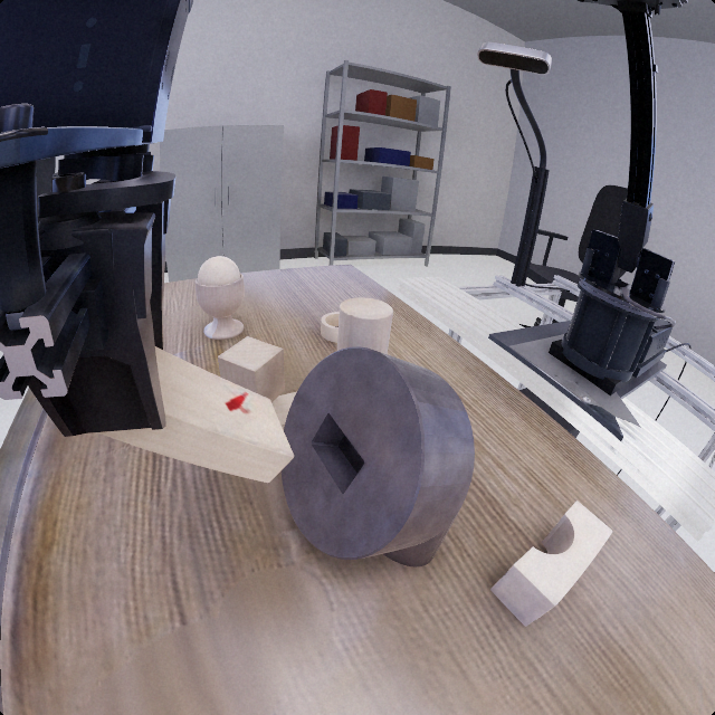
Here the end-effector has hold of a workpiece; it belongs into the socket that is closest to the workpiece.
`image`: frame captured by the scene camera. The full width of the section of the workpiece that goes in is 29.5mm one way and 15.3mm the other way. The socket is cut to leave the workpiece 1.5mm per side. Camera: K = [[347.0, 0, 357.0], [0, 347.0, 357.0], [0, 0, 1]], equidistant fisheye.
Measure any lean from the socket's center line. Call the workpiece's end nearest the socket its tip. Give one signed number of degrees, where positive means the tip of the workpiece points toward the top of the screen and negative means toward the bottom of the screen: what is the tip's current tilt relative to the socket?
-9

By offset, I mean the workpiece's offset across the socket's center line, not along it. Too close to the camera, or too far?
Too close.

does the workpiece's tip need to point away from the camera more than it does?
no

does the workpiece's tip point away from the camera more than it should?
yes

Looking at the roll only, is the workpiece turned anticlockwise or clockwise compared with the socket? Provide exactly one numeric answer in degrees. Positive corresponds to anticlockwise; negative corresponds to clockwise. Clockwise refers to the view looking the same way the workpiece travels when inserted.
-5

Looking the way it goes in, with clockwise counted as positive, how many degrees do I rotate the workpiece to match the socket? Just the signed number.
-5

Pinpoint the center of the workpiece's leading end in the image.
(269, 439)

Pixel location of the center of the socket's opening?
(335, 452)

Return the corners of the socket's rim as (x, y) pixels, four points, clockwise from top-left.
(328, 412), (365, 462), (343, 494), (310, 443)

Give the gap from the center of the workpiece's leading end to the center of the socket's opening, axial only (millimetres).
32.5

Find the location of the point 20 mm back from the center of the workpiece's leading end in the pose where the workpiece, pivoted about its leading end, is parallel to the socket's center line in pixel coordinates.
(218, 432)

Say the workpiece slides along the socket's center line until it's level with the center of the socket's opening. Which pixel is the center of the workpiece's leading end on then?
(338, 446)

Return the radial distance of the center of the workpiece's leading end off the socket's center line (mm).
3.2
